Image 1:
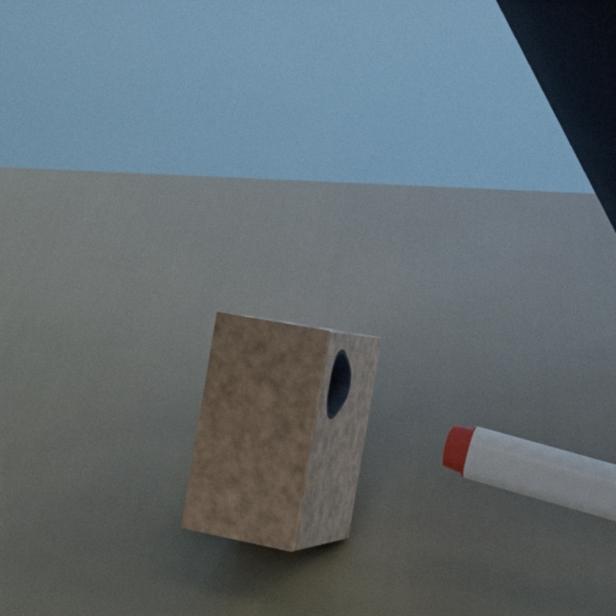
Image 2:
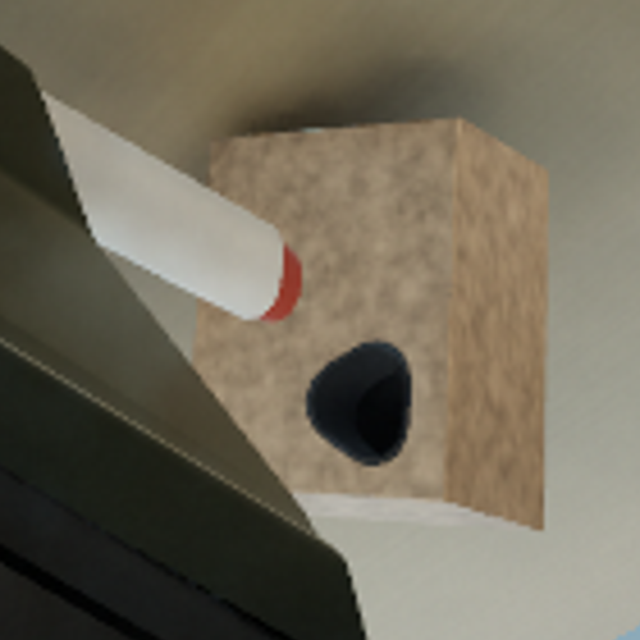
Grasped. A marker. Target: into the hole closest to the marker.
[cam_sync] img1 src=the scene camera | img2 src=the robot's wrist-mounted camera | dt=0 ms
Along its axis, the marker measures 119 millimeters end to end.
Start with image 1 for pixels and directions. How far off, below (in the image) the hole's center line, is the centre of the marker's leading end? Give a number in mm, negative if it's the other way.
10
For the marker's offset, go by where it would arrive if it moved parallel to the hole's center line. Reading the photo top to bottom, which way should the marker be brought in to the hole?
Toward the top
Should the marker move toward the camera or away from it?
away
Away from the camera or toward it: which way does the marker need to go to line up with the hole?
away
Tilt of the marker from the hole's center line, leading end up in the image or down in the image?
Up
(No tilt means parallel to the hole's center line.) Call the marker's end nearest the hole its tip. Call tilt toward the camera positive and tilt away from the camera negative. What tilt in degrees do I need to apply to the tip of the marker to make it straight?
-3°
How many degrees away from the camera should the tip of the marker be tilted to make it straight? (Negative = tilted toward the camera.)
3°
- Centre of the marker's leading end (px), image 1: (447, 444)
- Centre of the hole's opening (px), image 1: (339, 384)
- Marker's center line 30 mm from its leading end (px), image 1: (570, 479)
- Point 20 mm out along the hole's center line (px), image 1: (417, 398)
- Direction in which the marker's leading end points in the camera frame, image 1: [-0.93, -0.25, 0.29]
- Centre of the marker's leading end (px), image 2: (274, 286)
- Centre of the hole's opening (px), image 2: (362, 402)
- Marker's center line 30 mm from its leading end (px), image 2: (130, 207)
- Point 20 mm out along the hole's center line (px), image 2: (285, 374)
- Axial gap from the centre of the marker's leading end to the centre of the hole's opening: 30 mm
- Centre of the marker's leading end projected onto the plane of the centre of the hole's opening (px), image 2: (390, 334)
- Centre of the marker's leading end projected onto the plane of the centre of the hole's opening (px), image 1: (327, 422)
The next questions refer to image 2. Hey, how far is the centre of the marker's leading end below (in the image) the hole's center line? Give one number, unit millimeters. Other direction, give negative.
-10
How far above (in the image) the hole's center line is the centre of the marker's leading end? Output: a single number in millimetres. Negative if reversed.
10
